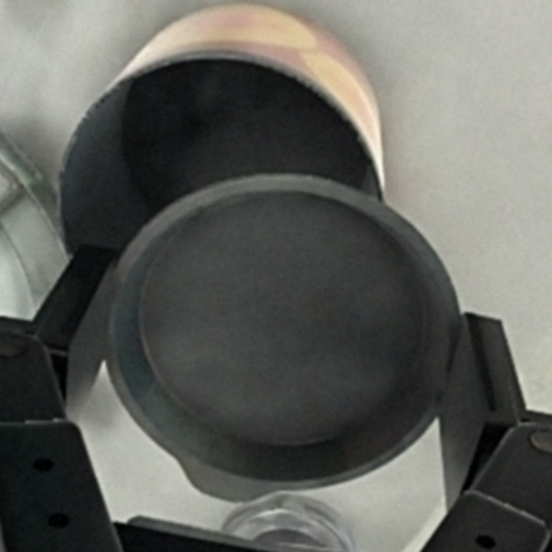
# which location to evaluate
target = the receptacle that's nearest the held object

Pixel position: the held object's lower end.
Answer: (282,324)
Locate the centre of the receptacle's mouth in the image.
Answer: (217,217)
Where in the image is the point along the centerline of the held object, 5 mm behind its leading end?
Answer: (281,337)
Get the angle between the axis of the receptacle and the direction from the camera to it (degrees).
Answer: 23 degrees
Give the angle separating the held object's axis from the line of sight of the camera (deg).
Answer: 29 degrees
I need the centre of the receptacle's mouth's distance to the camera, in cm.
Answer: 17.0 cm
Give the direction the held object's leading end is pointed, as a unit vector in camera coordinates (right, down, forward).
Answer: [0.06, -0.38, 0.92]
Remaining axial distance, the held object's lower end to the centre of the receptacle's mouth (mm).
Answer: 6 mm
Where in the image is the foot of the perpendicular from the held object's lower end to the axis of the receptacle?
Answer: (213,228)
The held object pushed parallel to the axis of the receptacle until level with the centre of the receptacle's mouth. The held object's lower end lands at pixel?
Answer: (284,311)
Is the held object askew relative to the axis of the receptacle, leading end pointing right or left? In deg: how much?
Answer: left, 1 degree
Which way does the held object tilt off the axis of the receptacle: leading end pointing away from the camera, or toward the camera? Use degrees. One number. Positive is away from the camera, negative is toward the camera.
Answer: 0
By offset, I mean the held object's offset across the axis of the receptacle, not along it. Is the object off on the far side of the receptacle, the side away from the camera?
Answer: Yes
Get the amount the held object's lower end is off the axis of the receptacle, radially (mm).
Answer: 23 mm
